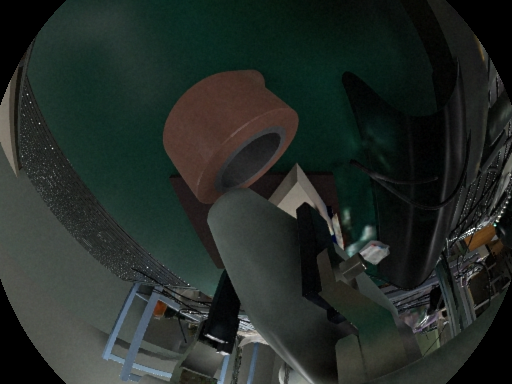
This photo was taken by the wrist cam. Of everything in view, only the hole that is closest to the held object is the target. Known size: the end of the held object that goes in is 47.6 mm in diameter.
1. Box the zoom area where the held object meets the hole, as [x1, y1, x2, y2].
[110, 70, 420, 380]
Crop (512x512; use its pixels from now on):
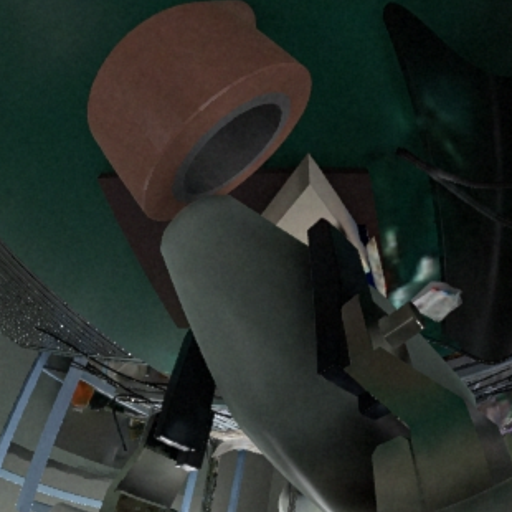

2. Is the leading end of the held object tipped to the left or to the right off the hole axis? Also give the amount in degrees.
right, 1°

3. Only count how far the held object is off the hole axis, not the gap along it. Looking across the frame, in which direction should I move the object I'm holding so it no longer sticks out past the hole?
To the right.

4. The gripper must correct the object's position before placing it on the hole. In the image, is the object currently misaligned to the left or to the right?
To the left

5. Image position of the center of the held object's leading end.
x=186, y=210

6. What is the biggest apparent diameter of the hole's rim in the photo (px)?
126 px

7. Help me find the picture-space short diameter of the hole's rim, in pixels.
45 px

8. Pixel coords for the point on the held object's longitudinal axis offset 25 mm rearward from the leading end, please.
x=226, y=261

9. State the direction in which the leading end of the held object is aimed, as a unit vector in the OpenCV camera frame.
[-0.63, -0.75, 0.22]

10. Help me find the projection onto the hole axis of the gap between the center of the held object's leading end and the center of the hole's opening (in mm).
5.5 mm

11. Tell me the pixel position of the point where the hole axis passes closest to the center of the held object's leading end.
x=244, y=161

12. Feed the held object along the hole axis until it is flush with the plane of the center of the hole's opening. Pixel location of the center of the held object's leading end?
x=178, y=199
